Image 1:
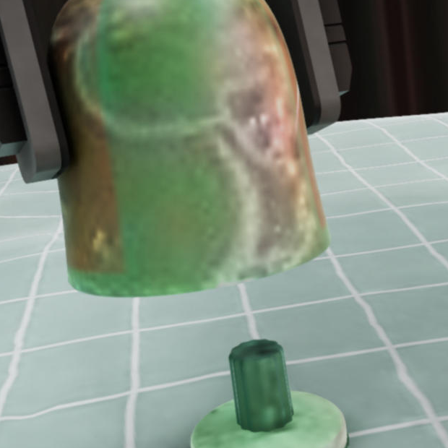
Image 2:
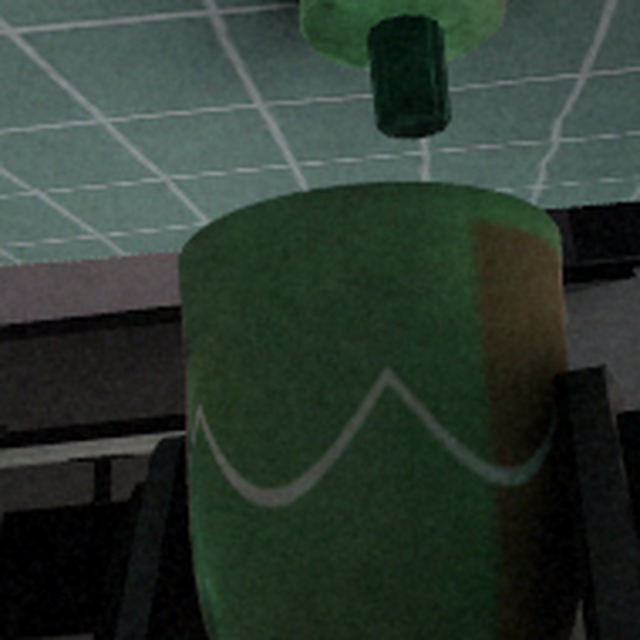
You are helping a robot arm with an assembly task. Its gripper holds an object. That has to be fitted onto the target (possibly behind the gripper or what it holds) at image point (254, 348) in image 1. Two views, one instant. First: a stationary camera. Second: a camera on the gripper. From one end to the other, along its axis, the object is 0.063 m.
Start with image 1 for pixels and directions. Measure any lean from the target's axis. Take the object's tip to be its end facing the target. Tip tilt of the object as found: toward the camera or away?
As found, the tip is tilted 6° toward the camera.
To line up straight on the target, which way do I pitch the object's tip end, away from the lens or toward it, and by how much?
Away from the lens, 6°
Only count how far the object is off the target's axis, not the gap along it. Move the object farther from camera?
No
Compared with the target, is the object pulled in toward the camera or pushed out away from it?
Pushed out
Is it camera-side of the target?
No.
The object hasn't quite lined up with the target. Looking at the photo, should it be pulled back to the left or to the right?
It should be pulled back to the right.
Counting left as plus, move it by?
-9.1 mm
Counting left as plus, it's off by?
9.1 mm
